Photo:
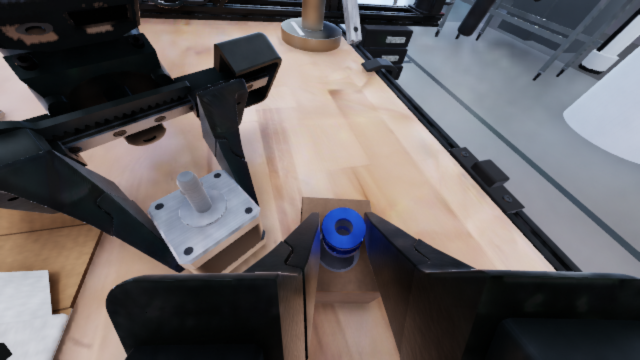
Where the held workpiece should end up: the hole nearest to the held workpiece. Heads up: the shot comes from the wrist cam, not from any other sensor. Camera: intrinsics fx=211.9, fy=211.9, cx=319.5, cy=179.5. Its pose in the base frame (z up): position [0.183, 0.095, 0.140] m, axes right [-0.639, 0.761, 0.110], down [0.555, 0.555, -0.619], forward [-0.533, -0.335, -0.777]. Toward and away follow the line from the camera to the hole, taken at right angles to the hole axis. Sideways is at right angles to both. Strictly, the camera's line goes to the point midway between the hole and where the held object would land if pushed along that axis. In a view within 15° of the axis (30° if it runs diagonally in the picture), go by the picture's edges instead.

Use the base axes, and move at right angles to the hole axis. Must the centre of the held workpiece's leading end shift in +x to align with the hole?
yes
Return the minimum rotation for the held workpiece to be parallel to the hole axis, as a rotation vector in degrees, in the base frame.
[-4, -8, 0]
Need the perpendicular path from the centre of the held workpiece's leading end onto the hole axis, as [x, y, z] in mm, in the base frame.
[2.5, 0.5, 0.0]
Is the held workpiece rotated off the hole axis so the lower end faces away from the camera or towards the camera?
away
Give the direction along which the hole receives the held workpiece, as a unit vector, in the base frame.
[0.00, 0.00, -1.00]
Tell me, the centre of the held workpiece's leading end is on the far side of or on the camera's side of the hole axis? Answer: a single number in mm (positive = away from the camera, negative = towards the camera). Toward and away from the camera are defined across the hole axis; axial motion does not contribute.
2.6
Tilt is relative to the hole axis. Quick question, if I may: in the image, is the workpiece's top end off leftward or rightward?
It is off 5° leftward.
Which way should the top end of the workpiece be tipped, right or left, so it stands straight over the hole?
It should be tipped right.
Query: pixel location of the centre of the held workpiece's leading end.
(342, 237)
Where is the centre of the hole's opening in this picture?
(337, 247)
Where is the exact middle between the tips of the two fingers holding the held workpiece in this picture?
(341, 220)
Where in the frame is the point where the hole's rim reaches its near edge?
(328, 266)
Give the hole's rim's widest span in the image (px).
43 px
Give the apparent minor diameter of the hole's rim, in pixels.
39 px
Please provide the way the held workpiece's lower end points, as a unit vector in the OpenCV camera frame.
[0.03, 0.57, 0.82]
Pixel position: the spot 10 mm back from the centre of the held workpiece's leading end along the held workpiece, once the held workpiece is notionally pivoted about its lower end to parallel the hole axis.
(346, 228)
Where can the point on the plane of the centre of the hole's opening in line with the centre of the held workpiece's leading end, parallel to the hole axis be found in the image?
(339, 243)
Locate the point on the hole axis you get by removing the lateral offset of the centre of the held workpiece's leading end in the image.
(339, 241)
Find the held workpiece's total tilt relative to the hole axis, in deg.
9°
